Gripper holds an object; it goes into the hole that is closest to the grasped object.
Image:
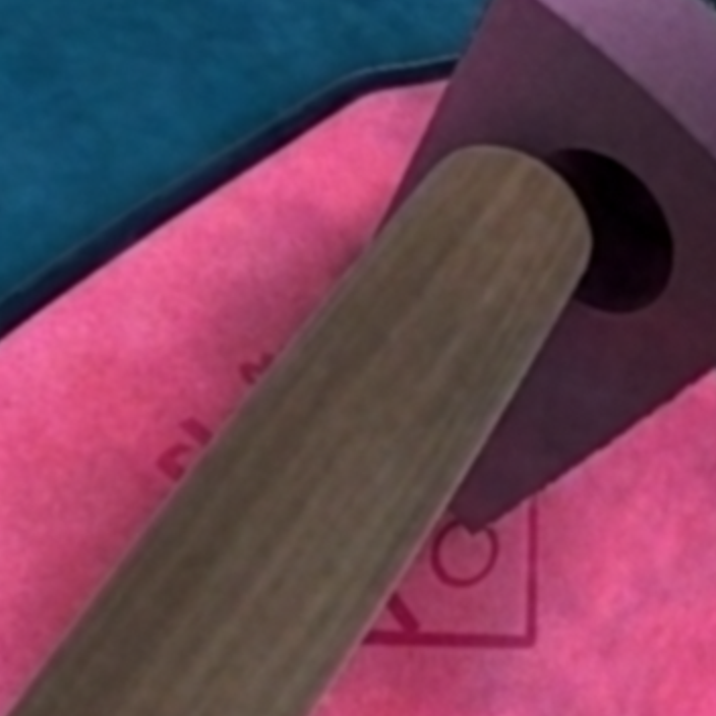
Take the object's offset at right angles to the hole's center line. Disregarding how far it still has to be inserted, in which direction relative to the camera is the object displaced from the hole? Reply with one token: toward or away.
away
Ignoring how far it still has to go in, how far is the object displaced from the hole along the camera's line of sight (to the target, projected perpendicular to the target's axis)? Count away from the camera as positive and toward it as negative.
+4 mm
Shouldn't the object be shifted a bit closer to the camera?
Yes
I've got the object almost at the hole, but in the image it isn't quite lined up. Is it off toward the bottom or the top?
top
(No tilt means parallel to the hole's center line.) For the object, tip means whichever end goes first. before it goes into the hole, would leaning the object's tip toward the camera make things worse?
no
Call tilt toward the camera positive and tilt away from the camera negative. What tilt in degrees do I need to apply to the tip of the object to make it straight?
+2°
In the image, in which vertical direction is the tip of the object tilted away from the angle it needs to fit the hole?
Up
